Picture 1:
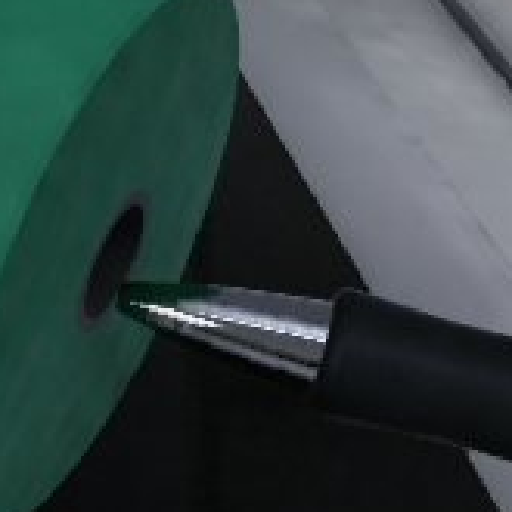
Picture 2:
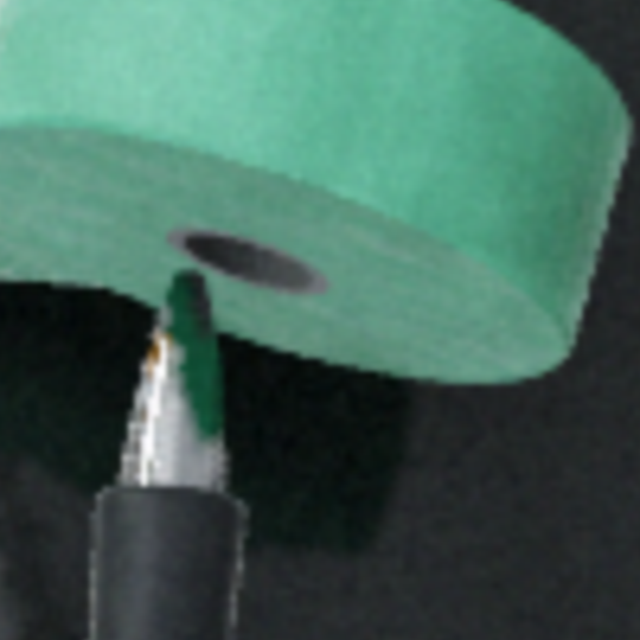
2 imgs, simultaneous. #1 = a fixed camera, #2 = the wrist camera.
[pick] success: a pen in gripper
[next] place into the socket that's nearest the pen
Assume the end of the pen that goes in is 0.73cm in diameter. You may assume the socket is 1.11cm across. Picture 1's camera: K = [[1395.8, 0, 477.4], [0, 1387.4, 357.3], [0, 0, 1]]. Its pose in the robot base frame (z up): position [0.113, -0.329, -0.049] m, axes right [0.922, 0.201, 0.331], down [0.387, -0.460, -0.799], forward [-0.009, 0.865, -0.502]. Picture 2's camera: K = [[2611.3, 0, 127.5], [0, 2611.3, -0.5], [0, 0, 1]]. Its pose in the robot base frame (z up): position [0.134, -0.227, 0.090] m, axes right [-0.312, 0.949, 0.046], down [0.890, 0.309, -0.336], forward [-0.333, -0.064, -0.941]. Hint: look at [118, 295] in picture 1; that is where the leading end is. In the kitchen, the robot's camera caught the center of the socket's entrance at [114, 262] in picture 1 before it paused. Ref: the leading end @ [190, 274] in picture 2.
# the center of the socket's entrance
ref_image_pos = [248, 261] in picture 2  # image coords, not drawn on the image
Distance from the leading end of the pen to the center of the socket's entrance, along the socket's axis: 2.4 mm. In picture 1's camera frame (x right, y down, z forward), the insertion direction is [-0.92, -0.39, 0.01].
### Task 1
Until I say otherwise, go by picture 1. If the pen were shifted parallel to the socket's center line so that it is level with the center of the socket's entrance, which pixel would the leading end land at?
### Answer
[93, 284]

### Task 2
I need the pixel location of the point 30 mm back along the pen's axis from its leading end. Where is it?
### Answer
[451, 382]

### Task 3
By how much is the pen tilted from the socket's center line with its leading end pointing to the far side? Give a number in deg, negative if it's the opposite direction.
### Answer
-10

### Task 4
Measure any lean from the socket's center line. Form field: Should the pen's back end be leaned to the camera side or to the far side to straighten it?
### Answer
The back end should be leaned 10° to the camera side.

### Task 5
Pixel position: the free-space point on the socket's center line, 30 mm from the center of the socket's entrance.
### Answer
[427, 392]

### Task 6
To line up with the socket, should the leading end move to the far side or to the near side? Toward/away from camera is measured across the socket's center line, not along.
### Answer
far side

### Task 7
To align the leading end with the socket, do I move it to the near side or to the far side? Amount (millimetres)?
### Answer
far side, 3 mm

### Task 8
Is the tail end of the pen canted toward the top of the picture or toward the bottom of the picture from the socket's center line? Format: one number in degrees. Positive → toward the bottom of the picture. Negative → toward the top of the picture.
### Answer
-8

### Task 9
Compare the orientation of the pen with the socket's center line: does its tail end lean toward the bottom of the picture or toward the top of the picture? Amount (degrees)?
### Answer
up, 8°

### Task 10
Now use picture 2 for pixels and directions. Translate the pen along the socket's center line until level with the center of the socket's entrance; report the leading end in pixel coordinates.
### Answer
[199, 247]

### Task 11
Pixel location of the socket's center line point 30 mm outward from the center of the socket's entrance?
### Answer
[132, 622]

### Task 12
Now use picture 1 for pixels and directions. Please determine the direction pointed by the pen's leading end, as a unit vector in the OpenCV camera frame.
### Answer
[-0.95, -0.25, -0.18]

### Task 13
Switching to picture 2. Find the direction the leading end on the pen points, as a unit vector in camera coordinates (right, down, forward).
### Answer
[0.09, -0.93, 0.36]

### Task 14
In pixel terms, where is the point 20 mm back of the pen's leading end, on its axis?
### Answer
[169, 522]

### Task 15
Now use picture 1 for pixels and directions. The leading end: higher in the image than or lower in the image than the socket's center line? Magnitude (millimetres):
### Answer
lower, 3 mm

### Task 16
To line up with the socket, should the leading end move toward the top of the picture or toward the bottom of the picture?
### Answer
up
